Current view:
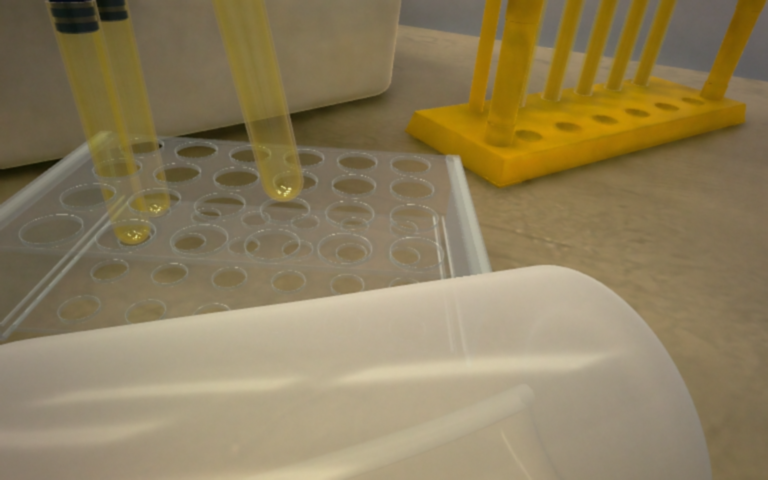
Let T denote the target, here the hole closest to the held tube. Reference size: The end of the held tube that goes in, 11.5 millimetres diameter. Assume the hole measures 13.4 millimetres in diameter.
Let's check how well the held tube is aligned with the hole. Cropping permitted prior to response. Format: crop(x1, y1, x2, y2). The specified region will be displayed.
crop(160, 40, 380, 260)
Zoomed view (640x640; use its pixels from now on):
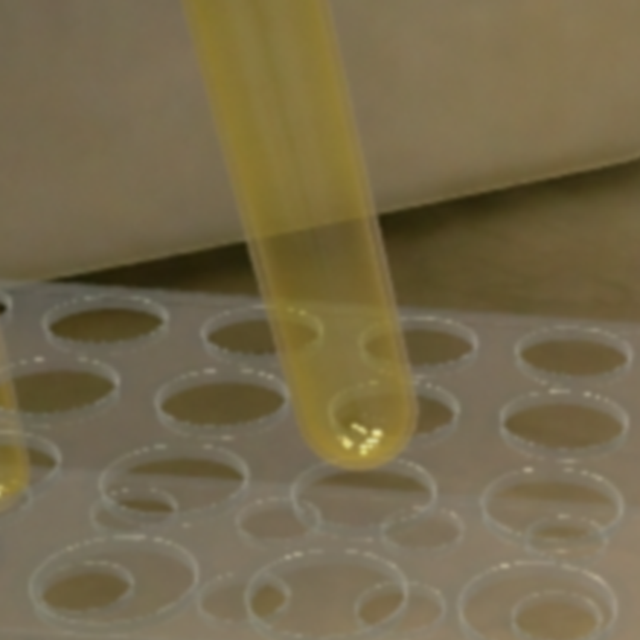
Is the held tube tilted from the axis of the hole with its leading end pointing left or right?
Right
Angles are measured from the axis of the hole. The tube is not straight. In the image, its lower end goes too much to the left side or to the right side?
right
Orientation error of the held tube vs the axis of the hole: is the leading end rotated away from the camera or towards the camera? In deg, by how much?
4° towards
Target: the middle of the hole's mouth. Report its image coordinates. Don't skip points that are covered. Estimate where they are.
[364, 489]
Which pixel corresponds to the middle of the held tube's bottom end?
[370, 463]
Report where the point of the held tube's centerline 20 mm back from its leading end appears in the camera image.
[321, 266]
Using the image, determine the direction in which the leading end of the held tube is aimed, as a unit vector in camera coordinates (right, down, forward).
[0.12, 0.85, 0.52]
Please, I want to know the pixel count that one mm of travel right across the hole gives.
10.3
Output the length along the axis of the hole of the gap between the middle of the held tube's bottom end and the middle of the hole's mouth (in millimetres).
3.0
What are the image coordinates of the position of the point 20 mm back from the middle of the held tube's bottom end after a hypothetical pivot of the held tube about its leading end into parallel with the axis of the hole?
[362, 268]
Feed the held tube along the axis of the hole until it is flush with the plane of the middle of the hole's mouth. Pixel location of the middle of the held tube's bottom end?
[371, 489]
